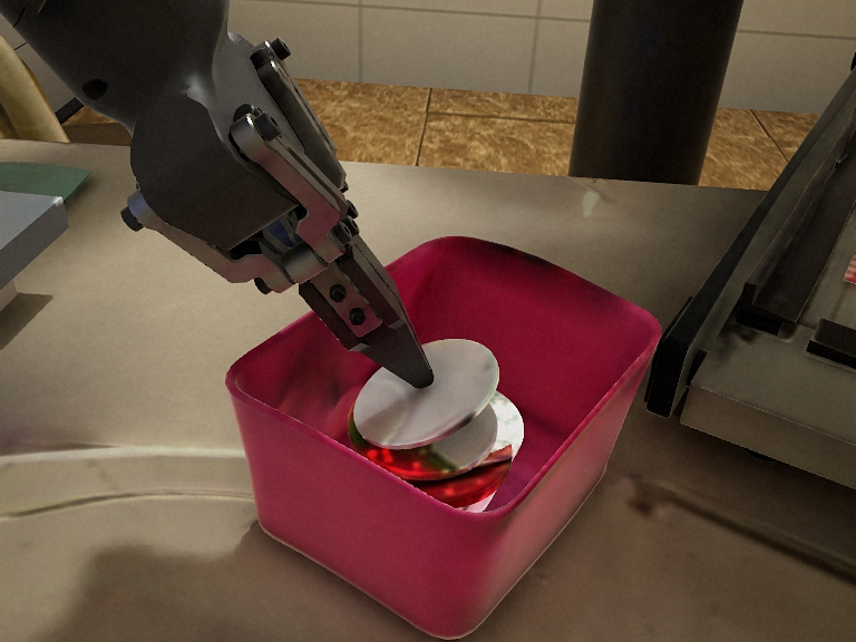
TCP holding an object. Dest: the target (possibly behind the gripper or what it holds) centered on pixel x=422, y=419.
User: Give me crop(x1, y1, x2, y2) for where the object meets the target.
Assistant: crop(230, 220, 560, 550)
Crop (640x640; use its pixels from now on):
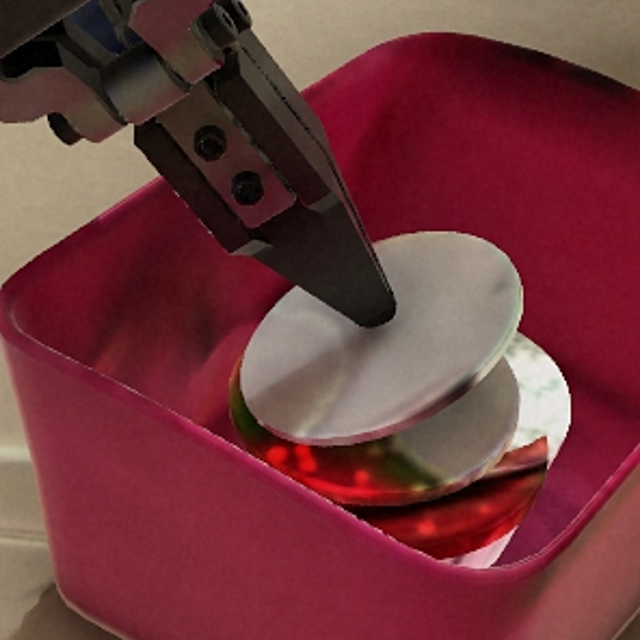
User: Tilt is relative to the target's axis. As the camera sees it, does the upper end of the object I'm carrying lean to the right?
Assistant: No
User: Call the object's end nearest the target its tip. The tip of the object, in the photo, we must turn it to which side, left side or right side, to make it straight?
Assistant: left
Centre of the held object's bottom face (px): (381, 337)
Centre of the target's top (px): (374, 388)
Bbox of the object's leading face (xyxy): [245, 239, 523, 448]
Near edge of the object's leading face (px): (376, 441)
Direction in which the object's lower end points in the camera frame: [0.36, 0.77, 0.52]
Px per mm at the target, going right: 5.5
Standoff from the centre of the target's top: 12.2 mm
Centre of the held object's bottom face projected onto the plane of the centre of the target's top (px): (379, 389)
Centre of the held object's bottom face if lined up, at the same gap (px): (377, 336)
